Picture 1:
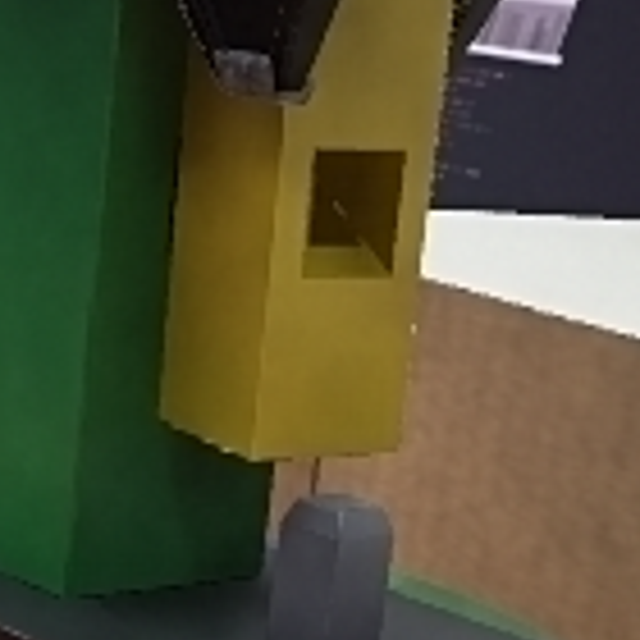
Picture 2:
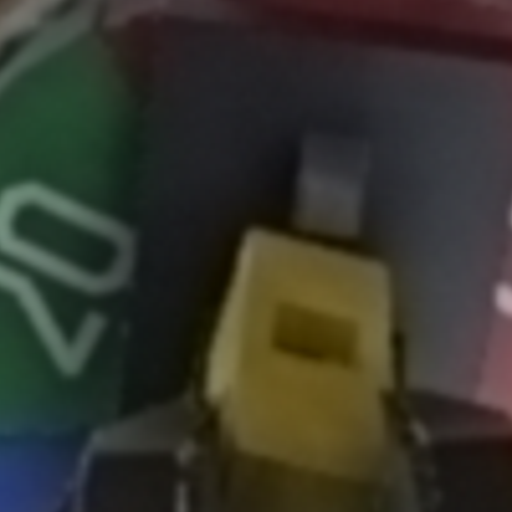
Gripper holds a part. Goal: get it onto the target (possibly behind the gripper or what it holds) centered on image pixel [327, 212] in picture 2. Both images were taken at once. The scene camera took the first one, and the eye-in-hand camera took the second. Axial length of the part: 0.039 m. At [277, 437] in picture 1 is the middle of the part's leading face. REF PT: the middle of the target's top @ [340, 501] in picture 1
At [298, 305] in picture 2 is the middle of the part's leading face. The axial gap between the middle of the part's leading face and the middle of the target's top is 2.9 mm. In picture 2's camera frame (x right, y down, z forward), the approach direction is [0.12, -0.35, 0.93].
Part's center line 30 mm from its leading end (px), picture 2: [291, 468]
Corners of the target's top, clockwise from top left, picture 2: [303, 182], [360, 190], [352, 242], [295, 234]
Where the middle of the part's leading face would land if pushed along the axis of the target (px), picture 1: [273, 472]
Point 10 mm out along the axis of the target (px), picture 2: [323, 257]
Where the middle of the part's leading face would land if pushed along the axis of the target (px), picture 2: [300, 292]
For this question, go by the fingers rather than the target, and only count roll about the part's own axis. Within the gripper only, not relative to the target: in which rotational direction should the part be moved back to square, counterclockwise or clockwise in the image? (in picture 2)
Counterclockwise
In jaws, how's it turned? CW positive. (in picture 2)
+19°
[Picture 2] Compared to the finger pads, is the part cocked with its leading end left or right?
Right
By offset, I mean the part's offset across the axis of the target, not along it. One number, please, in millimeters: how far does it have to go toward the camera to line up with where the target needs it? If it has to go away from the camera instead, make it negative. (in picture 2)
+9 mm
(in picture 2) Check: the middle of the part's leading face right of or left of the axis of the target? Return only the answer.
Left
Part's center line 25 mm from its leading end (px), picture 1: [310, 108]
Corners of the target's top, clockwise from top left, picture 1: [287, 494], [341, 490], [394, 507], [339, 512]
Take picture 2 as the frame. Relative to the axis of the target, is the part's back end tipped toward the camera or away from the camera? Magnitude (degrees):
Toward, 1°
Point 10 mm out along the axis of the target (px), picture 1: [357, 369]
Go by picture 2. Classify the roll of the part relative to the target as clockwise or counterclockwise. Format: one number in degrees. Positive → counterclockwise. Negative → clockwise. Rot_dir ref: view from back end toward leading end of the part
-9
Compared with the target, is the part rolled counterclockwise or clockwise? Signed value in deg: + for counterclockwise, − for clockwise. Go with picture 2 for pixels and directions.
-9
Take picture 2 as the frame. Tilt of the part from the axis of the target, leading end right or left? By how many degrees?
Left, 2°
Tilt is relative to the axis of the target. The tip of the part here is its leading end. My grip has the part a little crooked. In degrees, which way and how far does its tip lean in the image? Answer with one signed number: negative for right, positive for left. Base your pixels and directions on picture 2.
2°
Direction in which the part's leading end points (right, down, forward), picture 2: [0.09, -0.35, 0.93]
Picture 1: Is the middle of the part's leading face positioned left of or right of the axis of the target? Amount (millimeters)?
Left, 6 mm
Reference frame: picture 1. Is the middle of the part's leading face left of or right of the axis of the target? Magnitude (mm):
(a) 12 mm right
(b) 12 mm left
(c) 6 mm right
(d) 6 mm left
d
